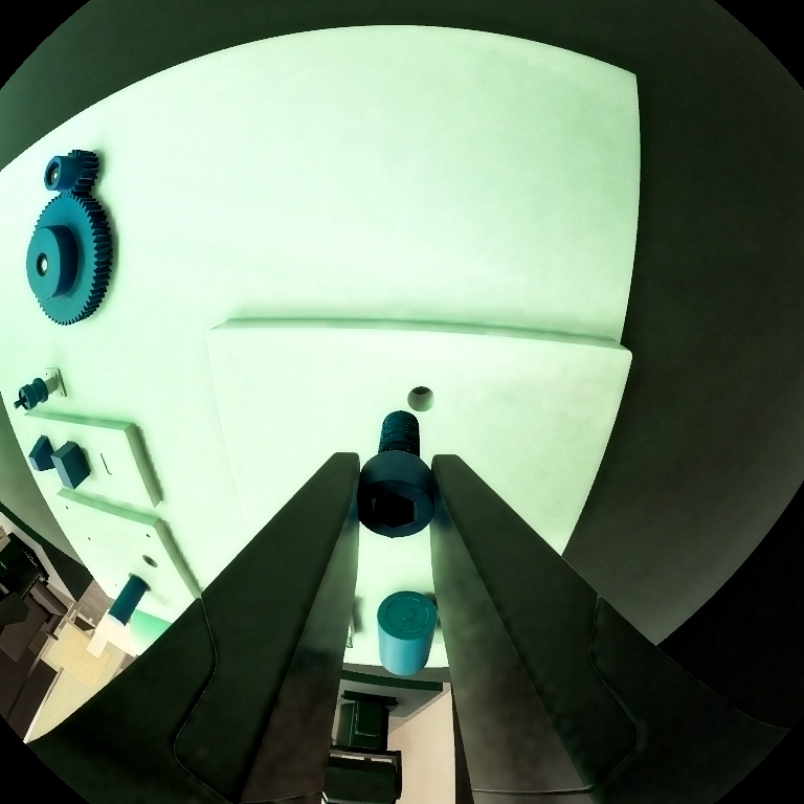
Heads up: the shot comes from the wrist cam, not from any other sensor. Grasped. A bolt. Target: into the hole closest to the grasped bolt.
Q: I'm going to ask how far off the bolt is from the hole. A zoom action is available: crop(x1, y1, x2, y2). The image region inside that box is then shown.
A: crop(270, 280, 540, 550)
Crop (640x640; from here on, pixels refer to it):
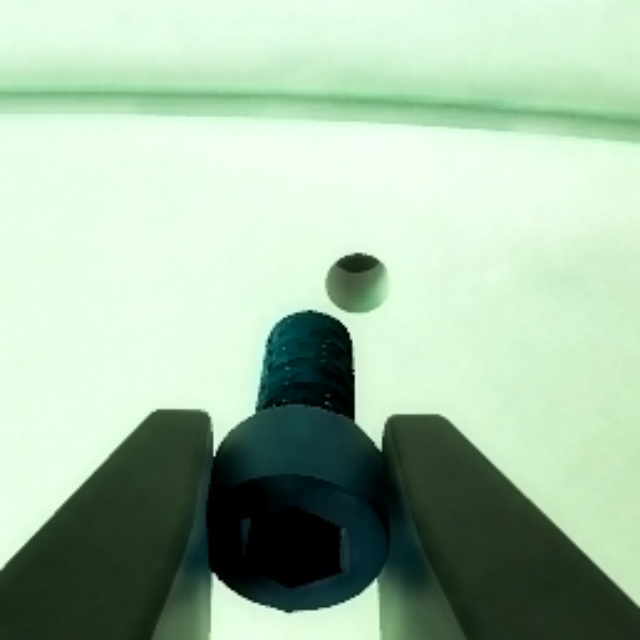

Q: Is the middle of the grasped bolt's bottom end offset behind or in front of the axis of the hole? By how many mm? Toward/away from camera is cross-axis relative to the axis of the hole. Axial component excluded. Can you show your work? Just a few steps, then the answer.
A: Leading end at (309, 345), hole at (358, 284)
Gap along the axis ≈ 35.0 mm
Pushed straight in, it lands at (318, 218)
Its miss has a component of 65.4 px toward the viewer
Scale that way ≈ 6.82 px/mm
Offset = 65.4 / 6.82 = 9.6 mm
=> 9.6 mm in front

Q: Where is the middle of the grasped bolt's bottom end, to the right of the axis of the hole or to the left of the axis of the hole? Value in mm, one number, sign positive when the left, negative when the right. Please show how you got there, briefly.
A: Leading end at (309, 345), hole at (358, 284)
Gap along the axis ≈ 35.0 mm
Pushed straight in, it lands at (318, 218)
Its miss has a component of 40.6 px to the left
Scale that way ≈ 7.38 px/mm
Offset = 40.6 / 7.38 = 5.5 mm
=> 5.5

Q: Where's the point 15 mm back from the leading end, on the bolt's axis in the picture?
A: (301, 437)

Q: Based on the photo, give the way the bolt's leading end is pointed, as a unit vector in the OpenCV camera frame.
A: [0.04, -0.43, 0.90]

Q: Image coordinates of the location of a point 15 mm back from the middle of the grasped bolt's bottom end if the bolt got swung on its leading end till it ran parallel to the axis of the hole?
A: (304, 436)
